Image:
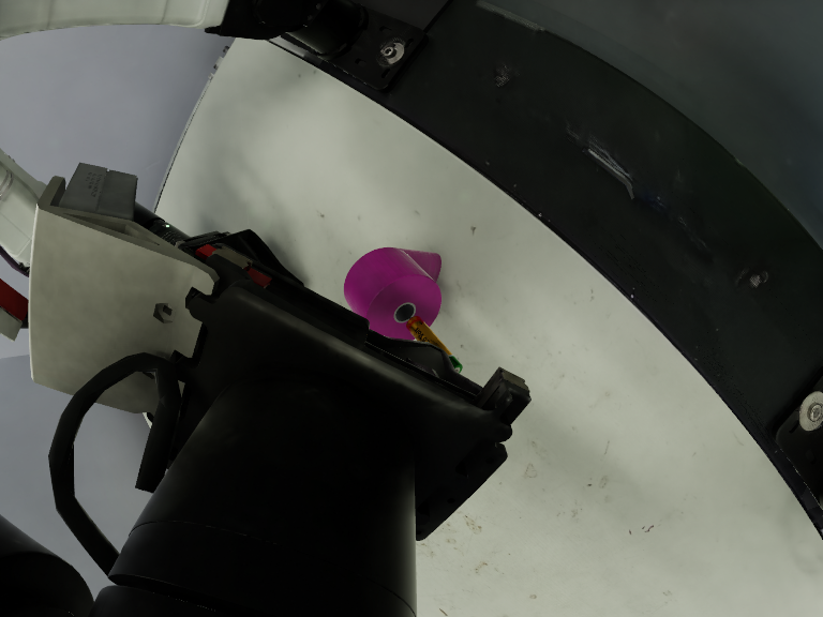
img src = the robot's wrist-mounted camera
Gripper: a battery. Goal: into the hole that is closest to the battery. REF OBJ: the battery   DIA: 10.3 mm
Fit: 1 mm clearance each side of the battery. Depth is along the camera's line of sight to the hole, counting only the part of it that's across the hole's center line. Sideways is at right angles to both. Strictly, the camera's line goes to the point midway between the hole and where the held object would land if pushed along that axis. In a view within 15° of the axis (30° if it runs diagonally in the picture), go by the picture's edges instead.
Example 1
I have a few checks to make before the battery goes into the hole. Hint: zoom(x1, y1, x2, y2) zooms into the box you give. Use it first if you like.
zoom(350, 270, 460, 380)
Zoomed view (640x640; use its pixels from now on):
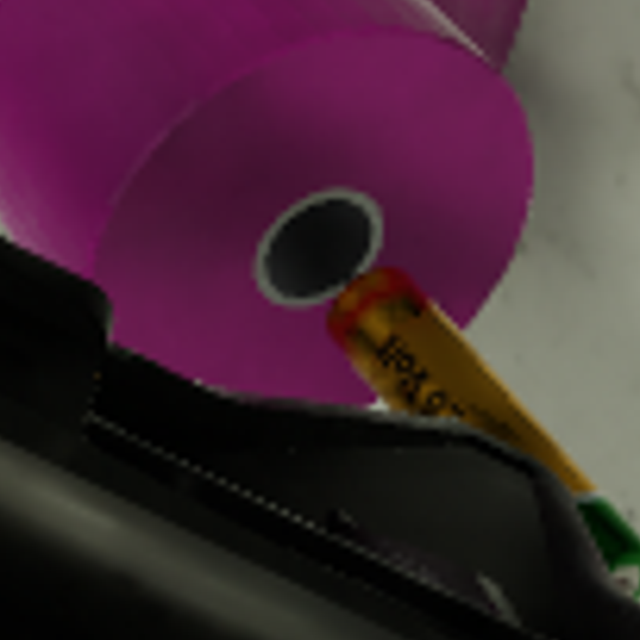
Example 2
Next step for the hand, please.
Tilt the battery's back end 4° nearer to the camera, pivoting on its leading end. Then guide it straight in.
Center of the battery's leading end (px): [368, 304]
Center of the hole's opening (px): [319, 249]
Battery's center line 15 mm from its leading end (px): [447, 397]
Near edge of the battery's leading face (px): [347, 278]
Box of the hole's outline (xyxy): [265, 199, 372, 297]
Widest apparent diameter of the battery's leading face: 103 px
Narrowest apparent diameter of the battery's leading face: 63 px
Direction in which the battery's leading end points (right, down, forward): [-0.50, -0.58, 0.64]
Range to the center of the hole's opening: 23.0 cm
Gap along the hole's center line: 10 mm
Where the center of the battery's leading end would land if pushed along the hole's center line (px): [321, 246]
